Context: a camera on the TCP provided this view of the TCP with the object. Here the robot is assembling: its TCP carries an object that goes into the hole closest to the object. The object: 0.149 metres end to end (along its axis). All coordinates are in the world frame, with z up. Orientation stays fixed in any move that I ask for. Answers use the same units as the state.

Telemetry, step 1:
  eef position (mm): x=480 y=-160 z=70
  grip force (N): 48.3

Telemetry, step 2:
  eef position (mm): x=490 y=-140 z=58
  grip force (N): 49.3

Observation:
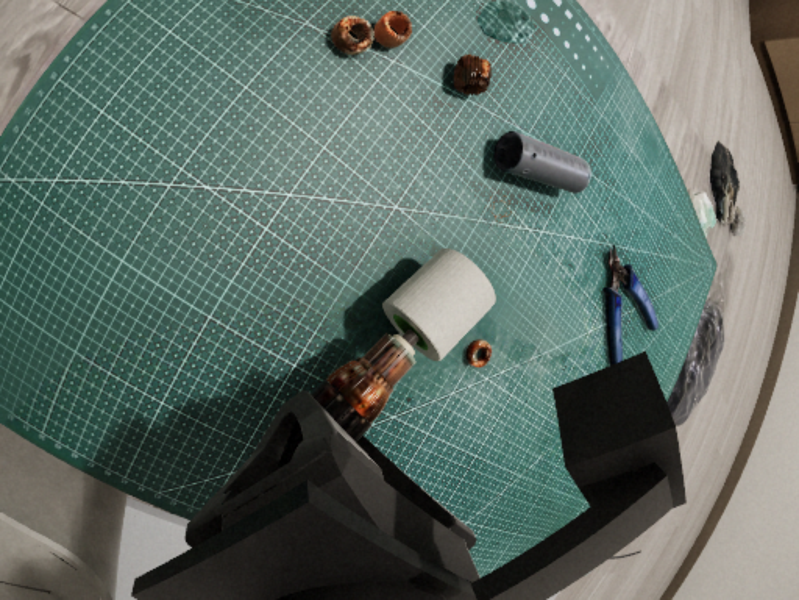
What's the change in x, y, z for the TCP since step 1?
x=10 y=20 z=-12
